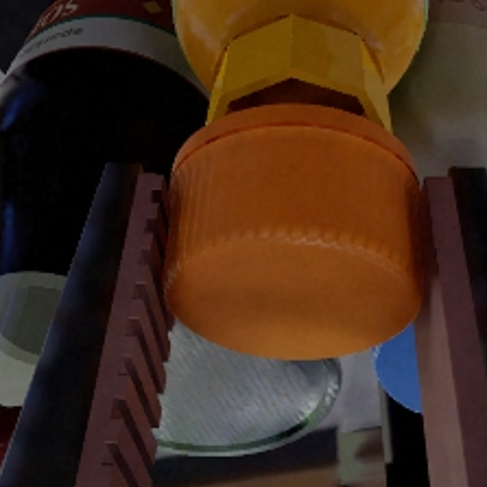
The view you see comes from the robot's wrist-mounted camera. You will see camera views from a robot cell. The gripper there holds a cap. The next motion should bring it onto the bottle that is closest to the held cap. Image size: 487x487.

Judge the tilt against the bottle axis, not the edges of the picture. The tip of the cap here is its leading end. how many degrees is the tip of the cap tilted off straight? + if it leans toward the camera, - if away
+10°
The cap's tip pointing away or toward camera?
toward
